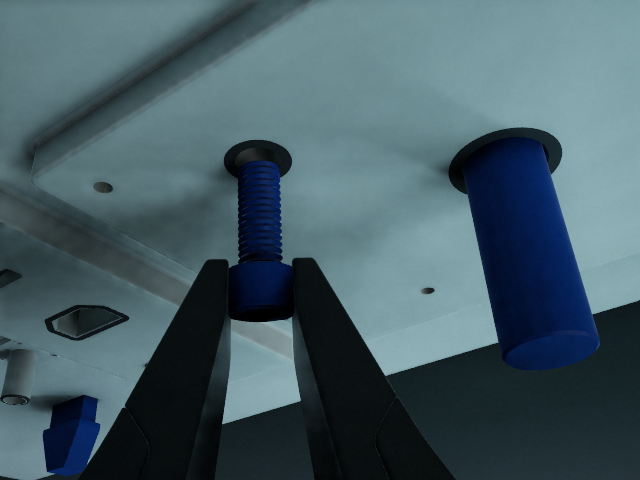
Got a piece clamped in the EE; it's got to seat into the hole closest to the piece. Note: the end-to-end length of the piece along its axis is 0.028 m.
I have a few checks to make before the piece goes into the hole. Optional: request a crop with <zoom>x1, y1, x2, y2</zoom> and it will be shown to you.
<zoom>160, 120, 380, 340</zoom>
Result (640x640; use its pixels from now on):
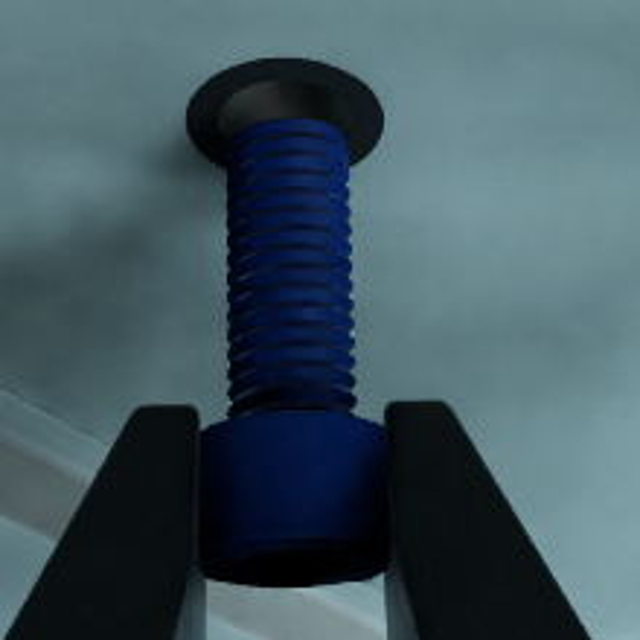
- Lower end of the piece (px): (287, 145)
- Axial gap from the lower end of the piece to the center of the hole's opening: 1.7 mm
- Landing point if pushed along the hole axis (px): (287, 124)
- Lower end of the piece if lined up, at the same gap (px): (285, 143)
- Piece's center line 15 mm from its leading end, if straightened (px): (288, 336)
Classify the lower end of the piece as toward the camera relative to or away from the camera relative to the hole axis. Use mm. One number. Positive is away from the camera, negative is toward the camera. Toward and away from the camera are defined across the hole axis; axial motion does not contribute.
0.2
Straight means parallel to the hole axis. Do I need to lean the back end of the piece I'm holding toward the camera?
Yes.
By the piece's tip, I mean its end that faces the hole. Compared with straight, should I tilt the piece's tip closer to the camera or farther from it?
Farther from the camera.
